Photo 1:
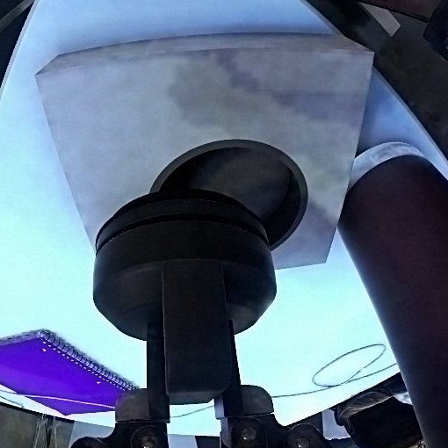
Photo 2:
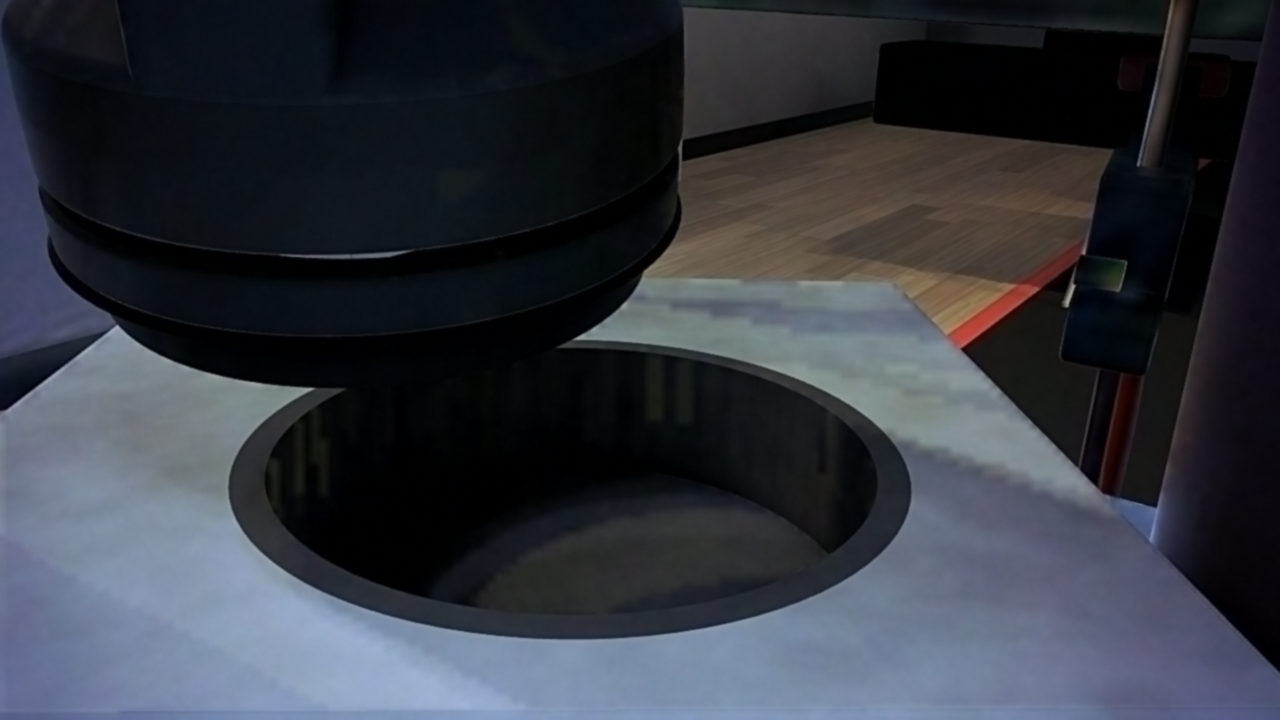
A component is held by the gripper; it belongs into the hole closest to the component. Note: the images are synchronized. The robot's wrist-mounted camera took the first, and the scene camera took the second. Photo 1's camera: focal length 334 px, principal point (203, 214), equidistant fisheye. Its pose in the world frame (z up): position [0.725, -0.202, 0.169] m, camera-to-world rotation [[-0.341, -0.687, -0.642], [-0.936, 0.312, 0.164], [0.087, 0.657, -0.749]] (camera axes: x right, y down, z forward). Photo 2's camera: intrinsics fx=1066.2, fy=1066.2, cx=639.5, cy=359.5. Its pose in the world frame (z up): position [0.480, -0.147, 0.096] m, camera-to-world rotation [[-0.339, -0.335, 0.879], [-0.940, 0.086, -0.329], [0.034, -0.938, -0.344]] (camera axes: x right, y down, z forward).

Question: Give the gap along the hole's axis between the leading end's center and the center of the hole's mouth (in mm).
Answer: 25.0 mm
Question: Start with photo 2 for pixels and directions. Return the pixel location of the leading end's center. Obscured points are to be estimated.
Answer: (386, 247)
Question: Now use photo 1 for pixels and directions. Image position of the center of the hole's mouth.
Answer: (229, 212)
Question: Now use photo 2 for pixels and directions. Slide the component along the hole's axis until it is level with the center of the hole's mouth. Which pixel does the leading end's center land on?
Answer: (395, 419)
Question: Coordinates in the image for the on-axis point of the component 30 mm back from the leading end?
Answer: (364, 18)
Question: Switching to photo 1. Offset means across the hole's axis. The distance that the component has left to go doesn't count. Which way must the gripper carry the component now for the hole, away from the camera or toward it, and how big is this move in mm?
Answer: Away from the camera, 10.0 mm.
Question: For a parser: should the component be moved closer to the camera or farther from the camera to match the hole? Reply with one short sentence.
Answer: It should be moved farther from the camera.
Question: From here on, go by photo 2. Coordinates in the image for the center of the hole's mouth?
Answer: (576, 446)
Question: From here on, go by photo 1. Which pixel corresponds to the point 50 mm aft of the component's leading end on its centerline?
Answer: (188, 344)
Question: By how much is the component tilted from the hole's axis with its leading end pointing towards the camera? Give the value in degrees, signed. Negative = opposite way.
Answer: 11.1
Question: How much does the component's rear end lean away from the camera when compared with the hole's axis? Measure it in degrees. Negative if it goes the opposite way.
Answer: 11.1
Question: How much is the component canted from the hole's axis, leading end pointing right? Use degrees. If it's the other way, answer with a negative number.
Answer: 1.1
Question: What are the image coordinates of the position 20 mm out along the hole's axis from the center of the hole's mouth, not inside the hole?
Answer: (235, 238)
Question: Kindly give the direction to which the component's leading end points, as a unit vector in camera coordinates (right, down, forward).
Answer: [-0.09, -0.79, 0.61]
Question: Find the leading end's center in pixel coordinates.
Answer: (181, 239)
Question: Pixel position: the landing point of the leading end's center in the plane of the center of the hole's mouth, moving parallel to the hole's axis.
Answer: (179, 204)
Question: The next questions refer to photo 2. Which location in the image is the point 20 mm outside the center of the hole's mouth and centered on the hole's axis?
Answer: (579, 305)
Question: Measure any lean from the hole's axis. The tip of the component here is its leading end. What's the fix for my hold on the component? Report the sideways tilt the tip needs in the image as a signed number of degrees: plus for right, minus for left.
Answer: -1.5°
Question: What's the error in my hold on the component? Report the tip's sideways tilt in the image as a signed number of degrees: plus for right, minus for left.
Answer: 1.5°
